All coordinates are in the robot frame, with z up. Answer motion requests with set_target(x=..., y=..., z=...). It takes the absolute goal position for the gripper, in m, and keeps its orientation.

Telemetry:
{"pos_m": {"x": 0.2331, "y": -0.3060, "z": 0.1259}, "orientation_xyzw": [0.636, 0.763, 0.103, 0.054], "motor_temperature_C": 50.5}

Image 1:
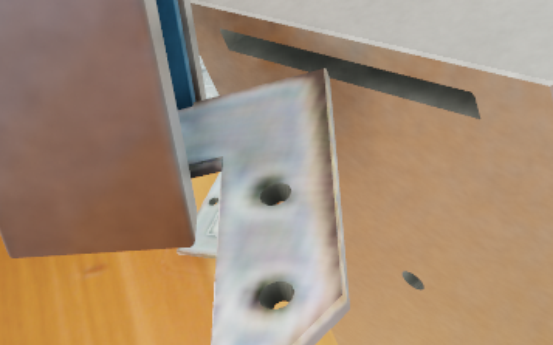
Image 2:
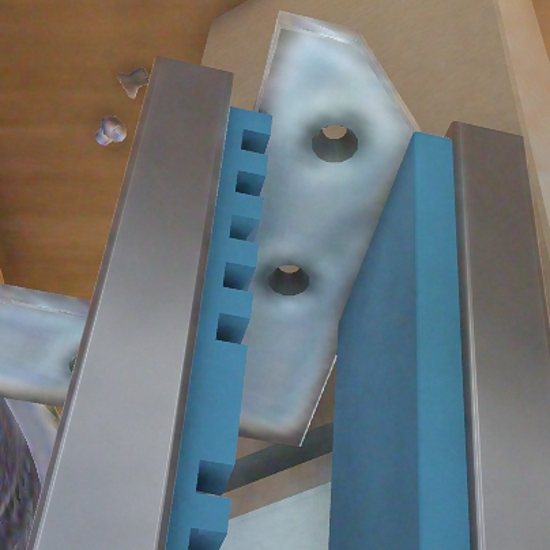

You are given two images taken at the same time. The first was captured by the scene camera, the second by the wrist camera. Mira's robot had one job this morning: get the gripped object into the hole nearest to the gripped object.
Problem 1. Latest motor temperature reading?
50.5 C
